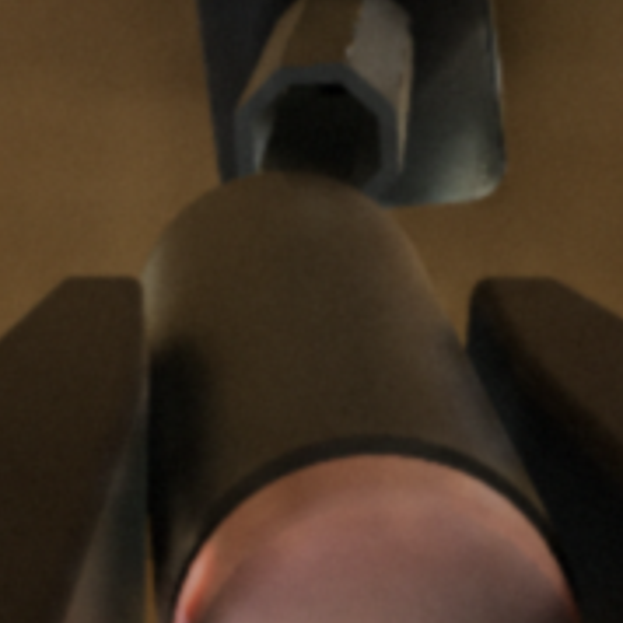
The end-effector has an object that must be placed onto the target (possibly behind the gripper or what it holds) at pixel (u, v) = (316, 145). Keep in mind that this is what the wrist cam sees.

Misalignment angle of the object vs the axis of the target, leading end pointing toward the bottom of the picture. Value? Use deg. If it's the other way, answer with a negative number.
1
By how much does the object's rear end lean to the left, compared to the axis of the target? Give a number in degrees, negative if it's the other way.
-9
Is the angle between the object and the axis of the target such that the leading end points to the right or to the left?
Left
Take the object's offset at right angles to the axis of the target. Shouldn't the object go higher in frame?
Yes
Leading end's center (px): x=281, y=315
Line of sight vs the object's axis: 17°
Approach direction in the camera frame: [0.15, -0.22, 0.96]
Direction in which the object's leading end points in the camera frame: [-0.01, -0.21, 0.98]
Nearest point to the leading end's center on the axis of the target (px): x=275, y=289
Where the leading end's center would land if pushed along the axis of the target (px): x=321, y=165
